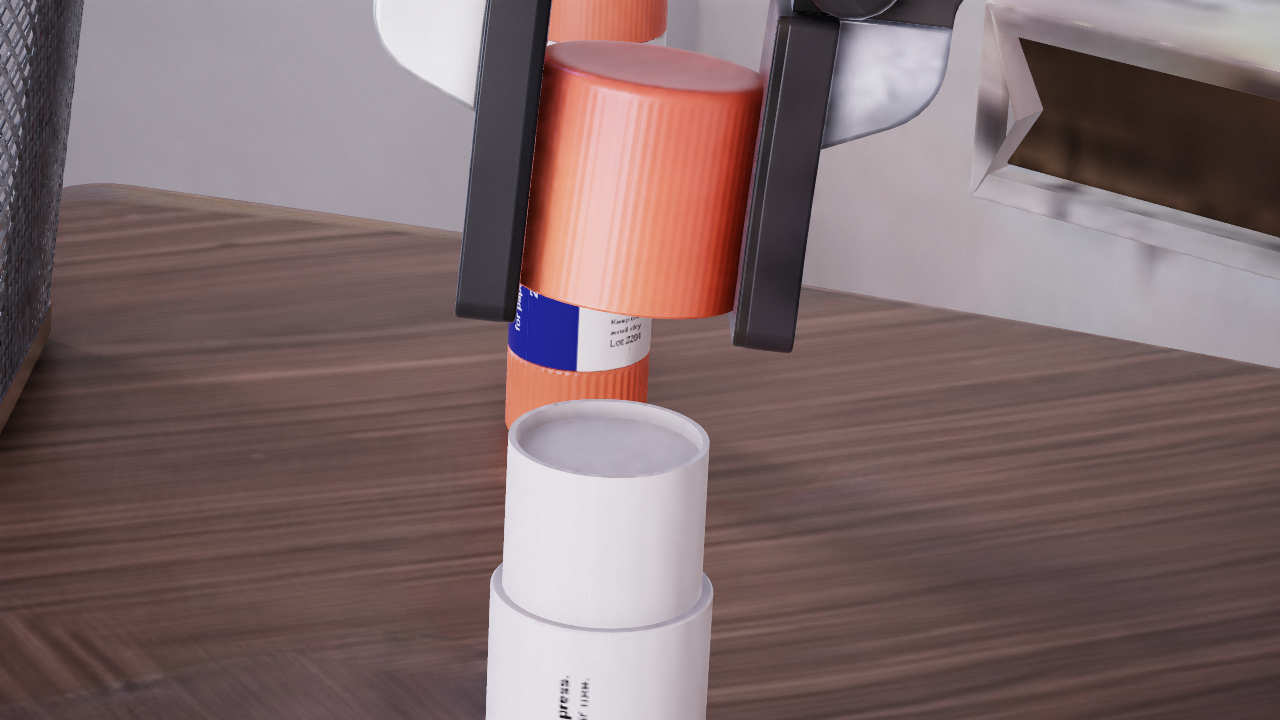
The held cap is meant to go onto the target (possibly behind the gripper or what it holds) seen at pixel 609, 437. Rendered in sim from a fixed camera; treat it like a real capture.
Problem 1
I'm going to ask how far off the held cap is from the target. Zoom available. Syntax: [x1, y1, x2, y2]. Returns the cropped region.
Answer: [300, 0, 990, 690]
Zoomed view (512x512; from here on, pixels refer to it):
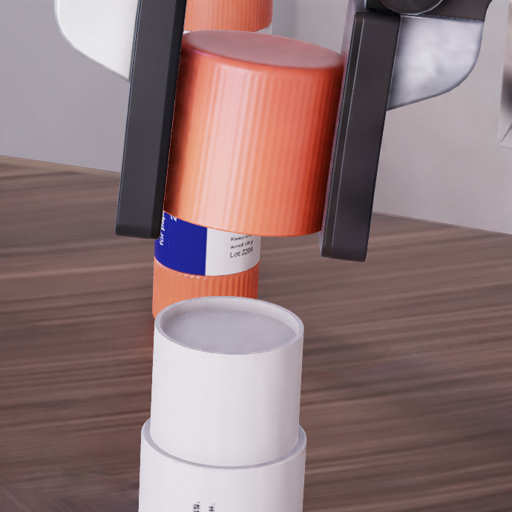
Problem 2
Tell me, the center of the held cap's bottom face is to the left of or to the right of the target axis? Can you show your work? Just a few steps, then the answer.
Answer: Bottom at [240, 211], target at [229, 324]
Gap along the axis ≈ 22.8 mm
Pushed straight on, it lands at [233, 348]
Its miss has a component of 5.7 px right
Scale that way ≈ 6.37 px/mm
Offset = 5.7 / 6.37 = 0.9 mm
=> Right
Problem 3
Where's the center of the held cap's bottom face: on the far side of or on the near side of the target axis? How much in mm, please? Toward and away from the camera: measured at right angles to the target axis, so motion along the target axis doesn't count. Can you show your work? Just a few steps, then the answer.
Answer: Bottom at [240, 211], target at [229, 324]
Gap along the axis ≈ 22.8 mm
Pushed straight on, it lands at [233, 348]
Its miss has a component of 23.9 px to the near side
Scale that way ≈ 2.52 px/mm
Offset = 23.9 / 2.52 = 9.5 mm
=> 9.5 mm to the near side
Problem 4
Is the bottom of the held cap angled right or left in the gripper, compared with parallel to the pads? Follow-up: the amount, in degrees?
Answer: 1 degree left
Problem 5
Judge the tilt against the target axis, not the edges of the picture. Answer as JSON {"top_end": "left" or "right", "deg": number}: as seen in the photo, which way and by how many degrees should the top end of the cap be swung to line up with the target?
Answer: {"top_end": "left", "deg": 5}
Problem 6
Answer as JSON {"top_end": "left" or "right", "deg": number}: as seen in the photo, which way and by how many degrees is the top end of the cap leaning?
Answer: {"top_end": "right", "deg": 5}
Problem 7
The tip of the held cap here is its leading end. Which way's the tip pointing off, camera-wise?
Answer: Toward the camera.
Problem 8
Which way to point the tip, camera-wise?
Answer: Away from the camera.
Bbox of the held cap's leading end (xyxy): [153, 187, 327, 237]
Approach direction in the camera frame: [-0.05, 0.93, 0.37]
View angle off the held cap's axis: 76 degrees
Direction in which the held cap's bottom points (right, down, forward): [-0.14, 0.95, 0.27]
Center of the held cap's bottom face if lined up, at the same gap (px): [235, 189]
